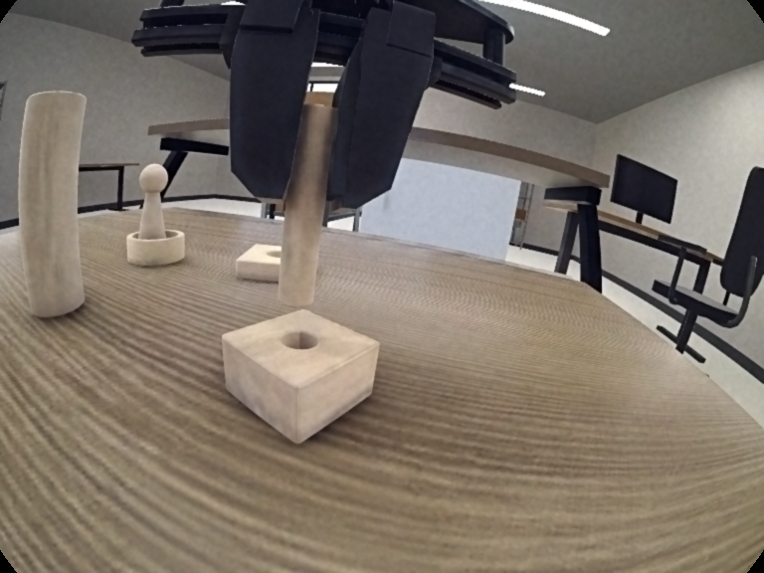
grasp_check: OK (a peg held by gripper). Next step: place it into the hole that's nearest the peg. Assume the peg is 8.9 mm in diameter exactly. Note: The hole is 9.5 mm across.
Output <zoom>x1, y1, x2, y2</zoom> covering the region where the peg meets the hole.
<zoom>180, 180, 400, 400</zoom>
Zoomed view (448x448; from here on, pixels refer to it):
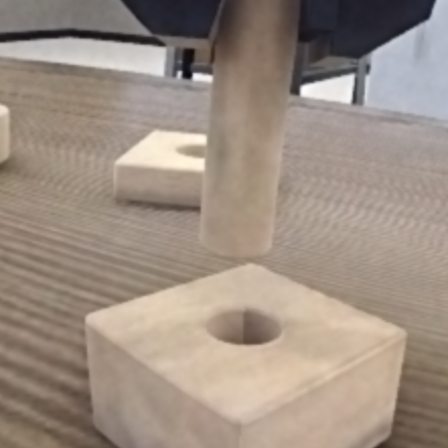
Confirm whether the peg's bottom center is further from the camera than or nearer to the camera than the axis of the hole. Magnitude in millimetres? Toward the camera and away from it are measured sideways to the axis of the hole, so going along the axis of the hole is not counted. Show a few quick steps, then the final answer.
Bottom at (235, 245), hole at (243, 323)
Gap along the axis ≈ 9.1 mm
Pushed straight in, it lands at (231, 311)
Its miss has a component of 11.2 px further from the camera
Scale that way ≈ 3.66 px/mm
Offset = 11.2 / 3.66 = 3.1 mm
Final answer: further, 3.1 mm
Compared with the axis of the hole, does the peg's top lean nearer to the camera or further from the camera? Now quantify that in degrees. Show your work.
Bottom at (235, 245)
20 mm back along its center line: (250, 86)
If it were straight, that would be at (248, 83)
The difference has a component of 2.0 px nearer to the camera
At about 1.14 px/mm, that's 2.0 / 1.14 = 1.8 mm
Its top leans asin(1.8 / 20) = 5° that way, so its bottom points further from the camera
Final answer: nearer, 5°
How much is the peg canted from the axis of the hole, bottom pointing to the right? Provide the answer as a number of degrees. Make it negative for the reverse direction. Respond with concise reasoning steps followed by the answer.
Bottom at (235, 245)
20 mm back along its center line: (250, 86)
If it were straight, that would be at (248, 83)
The difference has a component of 2.8 px to the right
At about 8.7 px/mm, that's 2.8 / 8.7 = 0.3 mm
Its top leans asin(0.3 / 20) = 1° that way, so its bottom points to the left
Final answer: -1
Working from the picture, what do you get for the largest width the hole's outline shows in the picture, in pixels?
78 px
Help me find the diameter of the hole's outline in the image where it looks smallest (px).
37 px
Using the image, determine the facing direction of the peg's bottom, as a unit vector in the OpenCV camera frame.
[-0.18, 0.91, 0.37]
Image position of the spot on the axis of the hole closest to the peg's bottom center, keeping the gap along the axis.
(247, 256)
